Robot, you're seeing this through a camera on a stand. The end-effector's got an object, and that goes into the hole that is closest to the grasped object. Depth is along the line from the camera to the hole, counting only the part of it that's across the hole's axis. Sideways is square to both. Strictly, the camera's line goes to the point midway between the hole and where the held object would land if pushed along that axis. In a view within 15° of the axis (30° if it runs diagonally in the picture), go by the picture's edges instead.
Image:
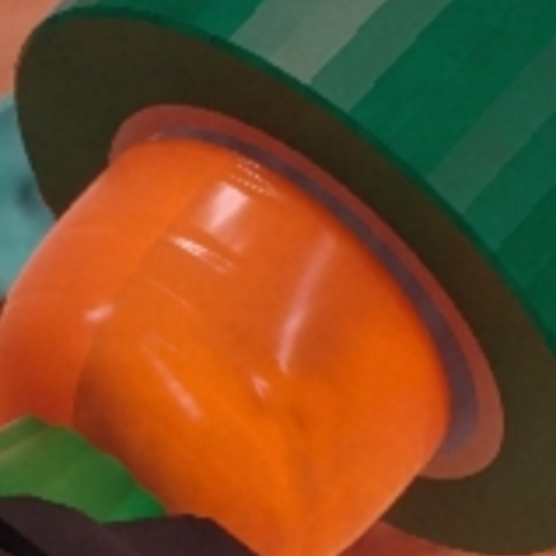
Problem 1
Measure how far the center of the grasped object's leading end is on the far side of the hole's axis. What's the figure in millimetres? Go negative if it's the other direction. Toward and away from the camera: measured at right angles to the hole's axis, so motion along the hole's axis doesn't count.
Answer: -3.3
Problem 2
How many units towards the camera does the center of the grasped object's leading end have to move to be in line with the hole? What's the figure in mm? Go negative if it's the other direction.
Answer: -3.3
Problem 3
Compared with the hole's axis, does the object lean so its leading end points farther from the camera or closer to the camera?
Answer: Farther
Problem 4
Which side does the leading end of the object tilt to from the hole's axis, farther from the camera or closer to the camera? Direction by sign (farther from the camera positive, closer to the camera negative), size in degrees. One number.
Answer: 2.6
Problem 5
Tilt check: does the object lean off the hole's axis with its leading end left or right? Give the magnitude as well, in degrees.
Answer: Left, 0.2°
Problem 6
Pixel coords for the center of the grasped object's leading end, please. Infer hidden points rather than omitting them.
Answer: [278, 295]
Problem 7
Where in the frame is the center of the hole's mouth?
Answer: [300, 291]
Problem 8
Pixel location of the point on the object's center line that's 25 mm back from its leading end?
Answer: [98, 494]
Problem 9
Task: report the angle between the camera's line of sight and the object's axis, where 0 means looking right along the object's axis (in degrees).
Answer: 63.3°
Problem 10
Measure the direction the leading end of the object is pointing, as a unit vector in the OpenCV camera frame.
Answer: [0.59, -0.66, 0.46]
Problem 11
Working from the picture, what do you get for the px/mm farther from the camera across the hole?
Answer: 4.8
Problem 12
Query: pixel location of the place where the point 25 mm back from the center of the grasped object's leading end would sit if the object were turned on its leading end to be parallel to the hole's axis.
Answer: [93, 497]
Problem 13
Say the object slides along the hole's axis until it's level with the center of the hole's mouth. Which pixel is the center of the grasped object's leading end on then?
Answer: [300, 270]
